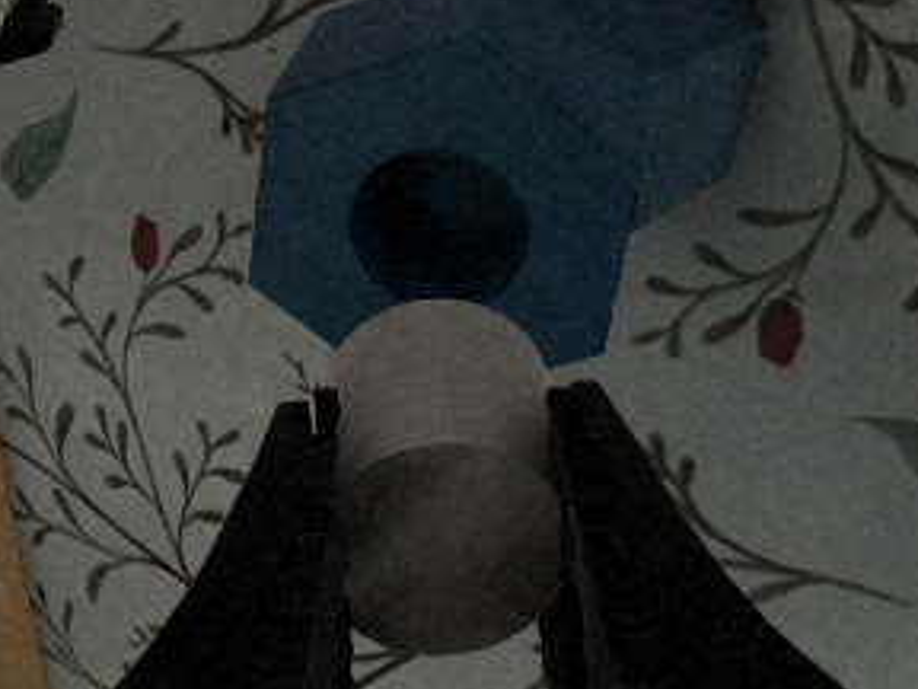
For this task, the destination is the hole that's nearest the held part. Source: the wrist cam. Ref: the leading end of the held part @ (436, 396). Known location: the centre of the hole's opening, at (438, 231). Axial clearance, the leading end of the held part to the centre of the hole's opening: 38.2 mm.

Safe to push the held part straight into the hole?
No. Tilt the held part's tail end 10° to the left and 4° further from the camera, pivoting on its leading end. Shift the held part 4 mm to the left and 7 mm further from the camera. Then guide it straight in.
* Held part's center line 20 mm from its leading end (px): (443, 550)
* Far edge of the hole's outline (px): (417, 305)
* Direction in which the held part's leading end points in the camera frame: [-0.07, -0.35, 0.94]
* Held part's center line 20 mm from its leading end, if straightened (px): (394, 554)
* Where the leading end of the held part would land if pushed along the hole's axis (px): (490, 191)
